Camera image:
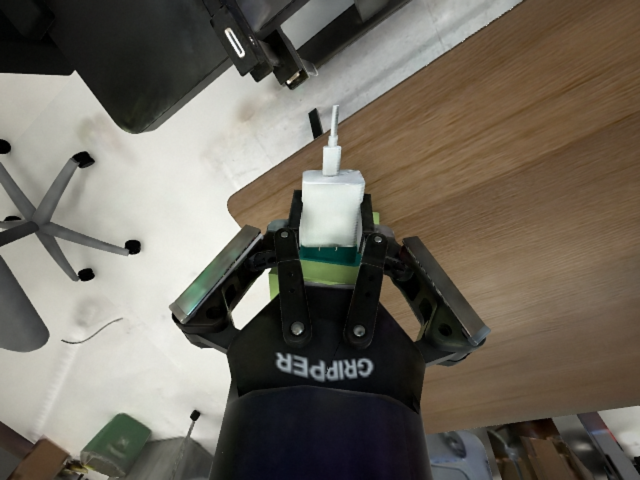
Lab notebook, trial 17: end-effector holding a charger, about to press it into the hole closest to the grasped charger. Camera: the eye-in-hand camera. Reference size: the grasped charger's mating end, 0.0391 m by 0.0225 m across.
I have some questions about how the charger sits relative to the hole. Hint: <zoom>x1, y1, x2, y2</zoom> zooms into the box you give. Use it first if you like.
<zoom>180, 90, 400, 310</zoom>
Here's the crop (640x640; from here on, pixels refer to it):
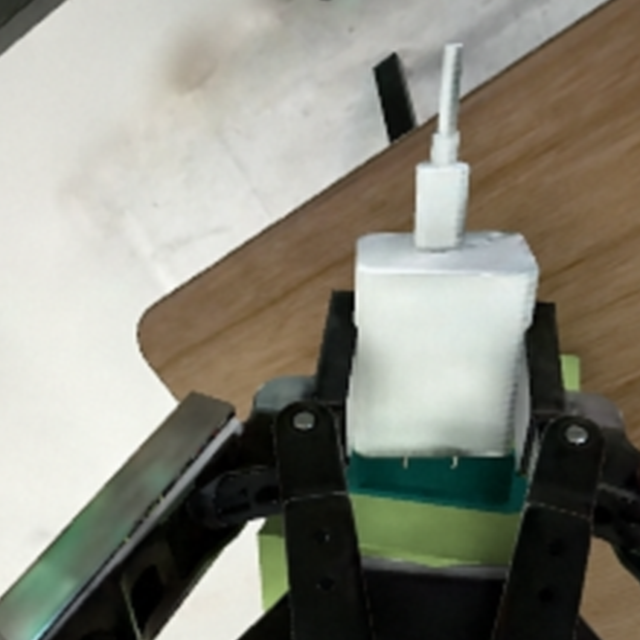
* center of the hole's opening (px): [428, 468]
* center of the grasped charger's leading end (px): [428, 461]
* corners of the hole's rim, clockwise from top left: [358, 436], [516, 453], [508, 507], [333, 486]
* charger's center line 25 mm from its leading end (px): [434, 376]
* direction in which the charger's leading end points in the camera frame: [-0.04, 0.83, 0.56]
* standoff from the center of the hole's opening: 0.09 cm
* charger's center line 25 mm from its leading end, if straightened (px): [432, 372]
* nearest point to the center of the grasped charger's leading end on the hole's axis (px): [428, 466]
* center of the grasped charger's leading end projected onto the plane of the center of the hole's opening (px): [428, 464]
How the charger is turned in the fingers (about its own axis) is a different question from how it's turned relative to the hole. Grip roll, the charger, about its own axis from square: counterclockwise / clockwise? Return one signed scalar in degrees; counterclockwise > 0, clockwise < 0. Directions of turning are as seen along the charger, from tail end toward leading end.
8
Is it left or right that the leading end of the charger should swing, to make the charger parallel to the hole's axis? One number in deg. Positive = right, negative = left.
1
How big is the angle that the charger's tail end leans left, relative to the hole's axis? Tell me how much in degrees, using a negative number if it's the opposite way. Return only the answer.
-1
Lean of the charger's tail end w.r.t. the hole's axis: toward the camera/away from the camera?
toward
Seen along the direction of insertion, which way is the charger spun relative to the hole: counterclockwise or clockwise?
It's spun counterclockwise.
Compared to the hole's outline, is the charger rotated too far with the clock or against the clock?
against
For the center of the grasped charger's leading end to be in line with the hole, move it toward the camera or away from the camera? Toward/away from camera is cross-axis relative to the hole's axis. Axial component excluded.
toward
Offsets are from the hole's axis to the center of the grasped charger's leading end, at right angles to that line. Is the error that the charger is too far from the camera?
Yes
